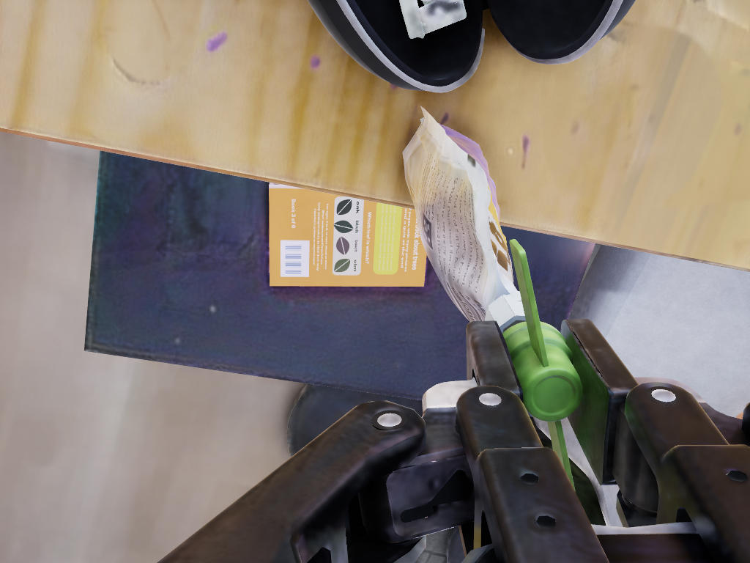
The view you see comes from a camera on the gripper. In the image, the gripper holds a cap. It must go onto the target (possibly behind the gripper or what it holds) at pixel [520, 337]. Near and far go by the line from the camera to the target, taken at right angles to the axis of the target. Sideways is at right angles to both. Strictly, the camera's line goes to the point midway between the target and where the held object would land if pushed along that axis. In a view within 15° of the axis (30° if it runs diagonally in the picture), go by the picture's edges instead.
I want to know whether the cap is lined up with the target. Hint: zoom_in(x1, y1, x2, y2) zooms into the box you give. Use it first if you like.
zoom_in(450, 300, 620, 470)
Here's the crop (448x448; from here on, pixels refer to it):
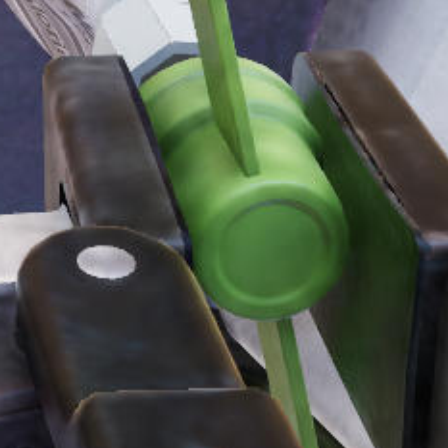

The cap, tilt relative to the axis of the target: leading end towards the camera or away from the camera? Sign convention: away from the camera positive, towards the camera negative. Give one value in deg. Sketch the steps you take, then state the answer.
If it were straight, the cap would be seen about 34° from end-on
It's seen about 30° from end-on
Its tail end leans 34 - 30 = 4° towards the camera, so its leading end points away from the camera
Final answer: +4

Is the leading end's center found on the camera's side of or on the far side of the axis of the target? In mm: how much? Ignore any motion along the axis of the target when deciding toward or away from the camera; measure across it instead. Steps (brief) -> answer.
Leading end at (207, 146), target at (184, 98)
Gap along the axis ≈ 8.1 mm
Pushed straight on, it lands at (182, 103)
Its miss has a component of 3.3 px away from the camera
Scale that way ≈ 9.13 px/mm
Offset = 3.3 / 9.13 = 0.4 mm
Final answer: far side, 0.4 mm

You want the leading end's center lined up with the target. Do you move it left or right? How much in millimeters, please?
right, 0.4 mm

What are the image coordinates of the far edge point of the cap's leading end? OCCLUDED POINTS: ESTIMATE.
(251, 221)

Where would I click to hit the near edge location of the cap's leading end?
(161, 67)

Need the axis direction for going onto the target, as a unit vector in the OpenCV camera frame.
[-0.09, -0.39, 0.92]

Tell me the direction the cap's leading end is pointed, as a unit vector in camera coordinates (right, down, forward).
[-0.07, -0.33, 0.94]

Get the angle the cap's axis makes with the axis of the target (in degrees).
4°
